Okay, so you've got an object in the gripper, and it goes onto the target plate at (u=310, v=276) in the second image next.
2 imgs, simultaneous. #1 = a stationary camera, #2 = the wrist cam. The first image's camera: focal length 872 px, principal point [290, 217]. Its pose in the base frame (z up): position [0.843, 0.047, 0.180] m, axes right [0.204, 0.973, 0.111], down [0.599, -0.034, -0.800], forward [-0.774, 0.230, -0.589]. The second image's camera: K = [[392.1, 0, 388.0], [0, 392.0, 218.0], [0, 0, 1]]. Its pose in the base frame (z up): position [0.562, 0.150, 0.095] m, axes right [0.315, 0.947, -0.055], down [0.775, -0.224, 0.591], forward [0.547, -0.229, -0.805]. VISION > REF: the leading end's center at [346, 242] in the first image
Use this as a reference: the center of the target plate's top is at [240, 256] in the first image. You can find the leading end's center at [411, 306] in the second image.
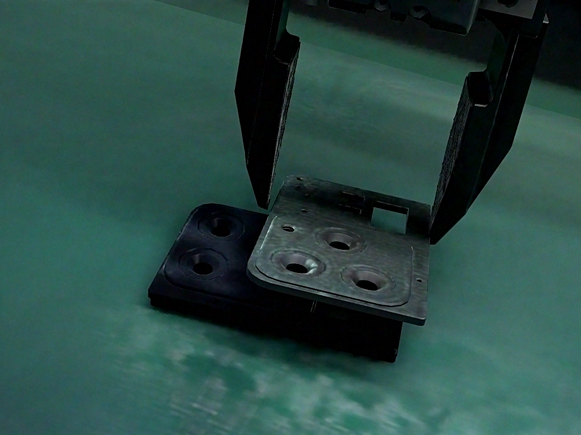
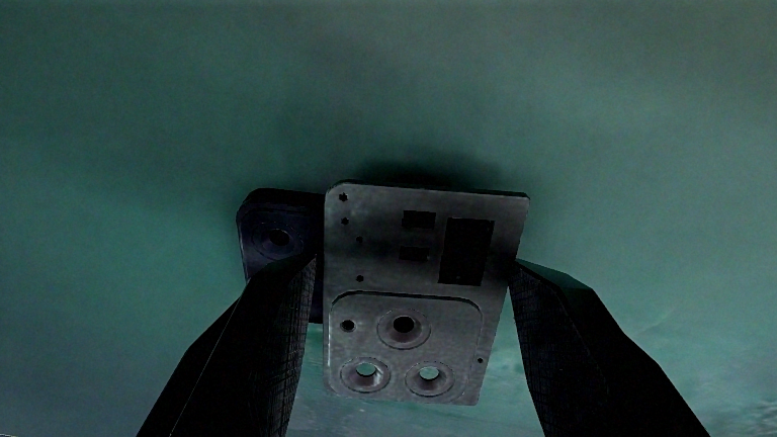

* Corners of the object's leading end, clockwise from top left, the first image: [286, 177], [430, 210], [424, 327], [240, 282]
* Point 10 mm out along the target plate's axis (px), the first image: [242, 230]
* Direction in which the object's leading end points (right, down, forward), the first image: [-0.18, 0.88, 0.44]
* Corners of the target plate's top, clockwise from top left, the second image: [231, 205], [387, 223], [373, 332], [249, 318]
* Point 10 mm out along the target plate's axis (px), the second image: [303, 300]
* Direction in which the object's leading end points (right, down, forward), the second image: [0.01, -0.44, 0.90]
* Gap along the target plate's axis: 11 mm
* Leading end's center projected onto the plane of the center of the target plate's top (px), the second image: [412, 278]
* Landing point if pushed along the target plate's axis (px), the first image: [341, 270]
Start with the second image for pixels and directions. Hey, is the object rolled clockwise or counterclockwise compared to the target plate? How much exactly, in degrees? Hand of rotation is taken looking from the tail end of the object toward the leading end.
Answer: 2° counterclockwise
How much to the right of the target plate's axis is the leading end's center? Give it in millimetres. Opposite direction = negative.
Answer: +31
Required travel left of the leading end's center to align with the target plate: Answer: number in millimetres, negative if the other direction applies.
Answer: +31
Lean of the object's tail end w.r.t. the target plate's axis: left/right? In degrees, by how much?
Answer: 1° right
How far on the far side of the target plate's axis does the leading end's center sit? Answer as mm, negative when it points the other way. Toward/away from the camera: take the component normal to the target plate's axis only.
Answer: -6
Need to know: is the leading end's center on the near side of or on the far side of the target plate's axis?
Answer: Near side
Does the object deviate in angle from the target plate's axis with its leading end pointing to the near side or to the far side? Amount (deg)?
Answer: 10° to the far side
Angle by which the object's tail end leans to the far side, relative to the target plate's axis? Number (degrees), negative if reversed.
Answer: -10
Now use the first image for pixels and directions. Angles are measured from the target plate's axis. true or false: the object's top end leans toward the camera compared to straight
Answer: false
